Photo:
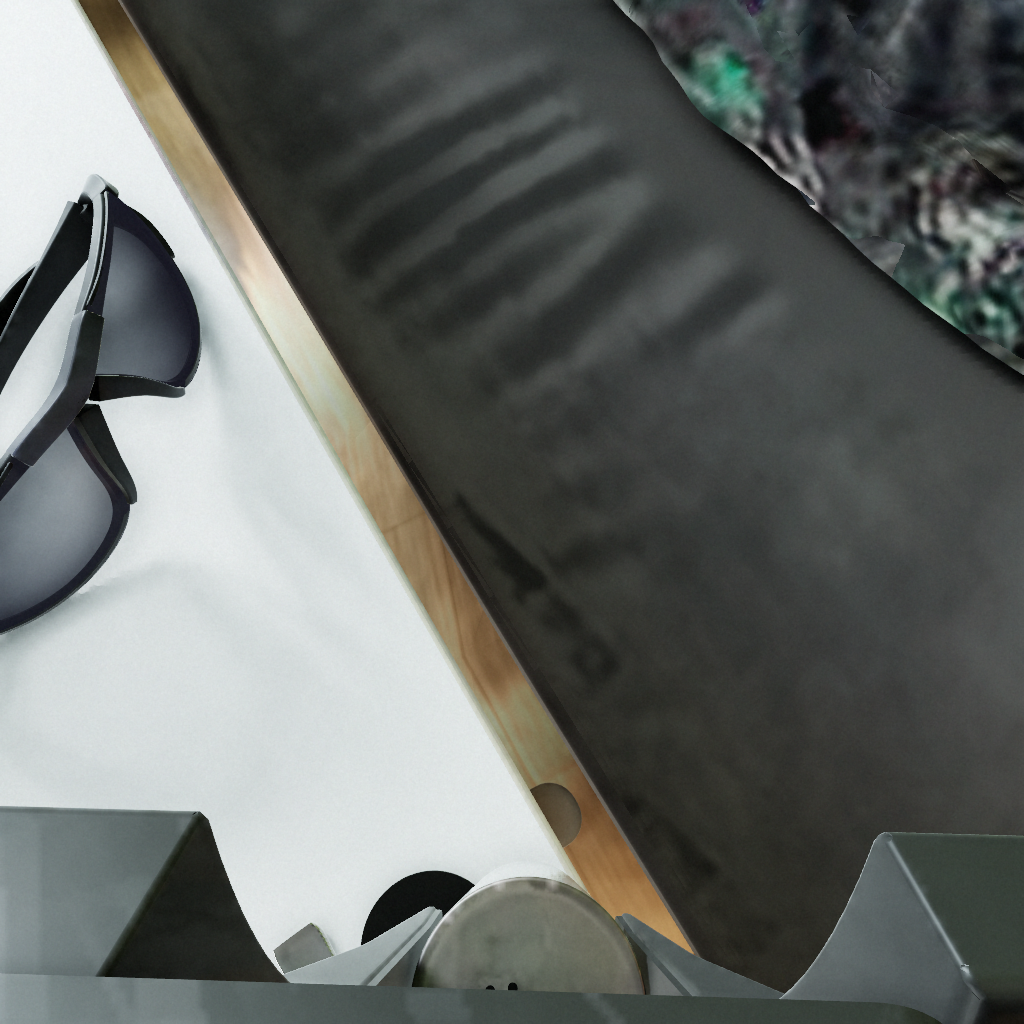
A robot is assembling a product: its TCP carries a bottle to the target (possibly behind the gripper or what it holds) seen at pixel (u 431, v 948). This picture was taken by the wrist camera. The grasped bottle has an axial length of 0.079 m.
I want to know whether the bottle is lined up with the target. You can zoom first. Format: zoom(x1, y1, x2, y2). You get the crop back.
zoom(200, 414, 810, 1024)
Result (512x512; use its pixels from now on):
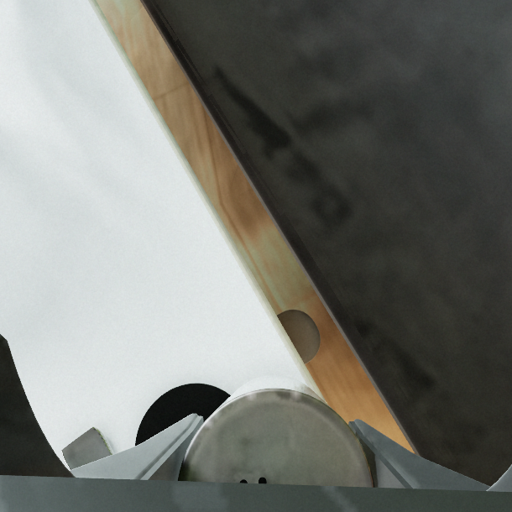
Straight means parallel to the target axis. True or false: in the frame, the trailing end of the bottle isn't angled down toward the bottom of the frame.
True
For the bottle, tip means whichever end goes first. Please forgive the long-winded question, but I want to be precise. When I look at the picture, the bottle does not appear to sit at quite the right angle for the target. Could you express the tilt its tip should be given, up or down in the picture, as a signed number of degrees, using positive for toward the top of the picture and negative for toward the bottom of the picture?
+4°
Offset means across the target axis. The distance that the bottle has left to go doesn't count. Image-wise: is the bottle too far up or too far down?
Too far up
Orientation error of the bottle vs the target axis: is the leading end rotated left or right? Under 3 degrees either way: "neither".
neither
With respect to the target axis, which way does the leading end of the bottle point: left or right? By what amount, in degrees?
1 degree left
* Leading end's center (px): [274, 440]
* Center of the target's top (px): [194, 448]
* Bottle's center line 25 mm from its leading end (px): [275, 452]
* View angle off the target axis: 13 degrees
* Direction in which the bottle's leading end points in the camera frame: [0.02, 0.37, 0.93]
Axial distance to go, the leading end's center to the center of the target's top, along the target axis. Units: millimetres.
Unclear from nearly end-on: roughly 0 to 7 mm. A look from the side would settle it.
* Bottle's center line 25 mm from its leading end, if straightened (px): [273, 462]
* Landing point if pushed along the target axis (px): [275, 437]
